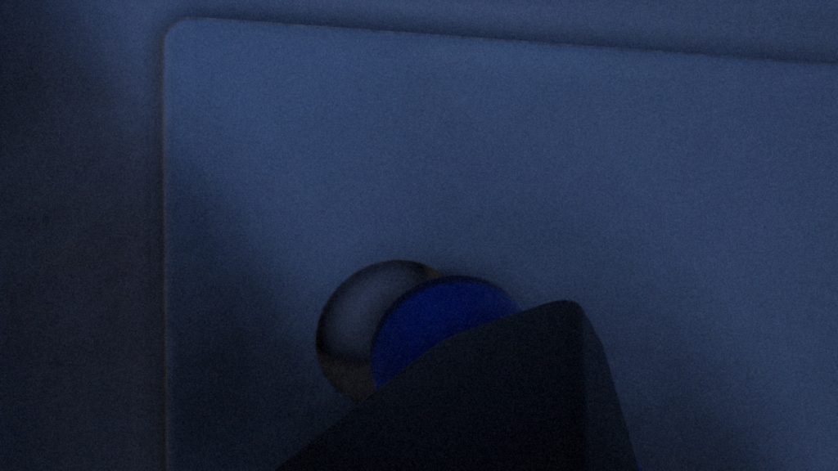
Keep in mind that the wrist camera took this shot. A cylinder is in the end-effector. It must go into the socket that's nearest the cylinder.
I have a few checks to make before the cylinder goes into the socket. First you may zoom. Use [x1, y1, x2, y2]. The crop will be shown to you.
[300, 161, 610, 471]
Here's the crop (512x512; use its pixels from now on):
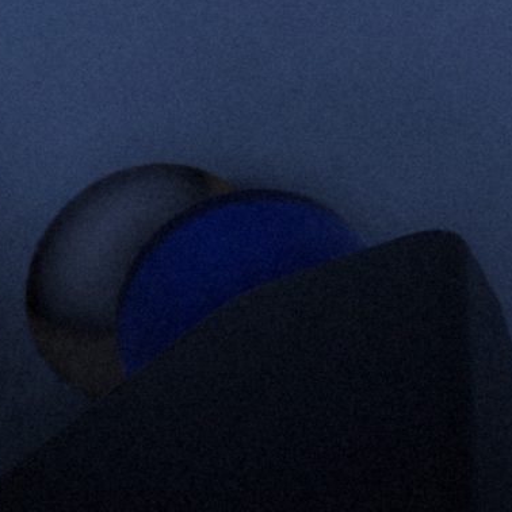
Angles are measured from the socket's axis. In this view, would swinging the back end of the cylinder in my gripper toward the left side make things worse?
Yes
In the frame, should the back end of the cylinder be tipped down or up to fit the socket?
up
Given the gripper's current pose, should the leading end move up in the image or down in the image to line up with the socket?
Down
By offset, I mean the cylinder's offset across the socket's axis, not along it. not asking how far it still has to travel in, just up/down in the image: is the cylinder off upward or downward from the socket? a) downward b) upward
b
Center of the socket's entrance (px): [154, 289]
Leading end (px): [248, 312]
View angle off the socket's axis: 25 degrees
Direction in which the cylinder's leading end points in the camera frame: [-0.17, -0.30, 0.94]
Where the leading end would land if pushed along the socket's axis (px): [204, 265]
